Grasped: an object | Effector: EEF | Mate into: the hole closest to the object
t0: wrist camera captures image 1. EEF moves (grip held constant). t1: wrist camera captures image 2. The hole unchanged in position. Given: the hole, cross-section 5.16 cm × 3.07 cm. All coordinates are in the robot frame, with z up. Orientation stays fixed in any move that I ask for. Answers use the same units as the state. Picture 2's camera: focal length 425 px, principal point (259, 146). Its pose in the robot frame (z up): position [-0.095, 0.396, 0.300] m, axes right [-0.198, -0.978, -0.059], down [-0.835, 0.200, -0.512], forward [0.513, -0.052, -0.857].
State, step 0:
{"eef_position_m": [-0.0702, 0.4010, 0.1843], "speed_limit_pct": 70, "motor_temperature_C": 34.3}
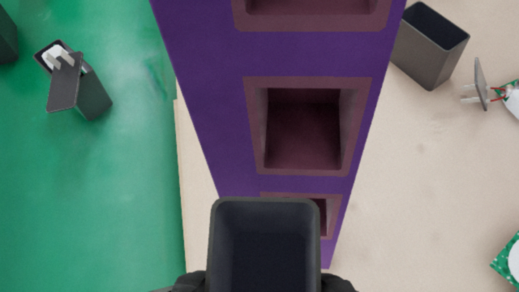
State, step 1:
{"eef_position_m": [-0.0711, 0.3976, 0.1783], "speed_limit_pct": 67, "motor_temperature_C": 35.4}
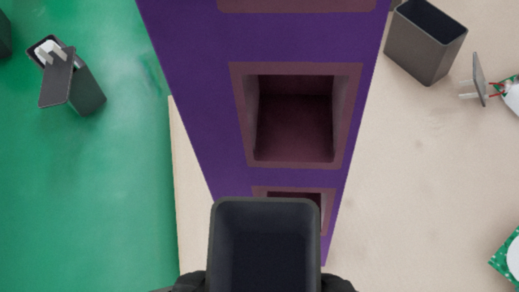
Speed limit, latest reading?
67%
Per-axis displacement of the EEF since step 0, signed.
[-0.0009, -0.0034, -0.0060]
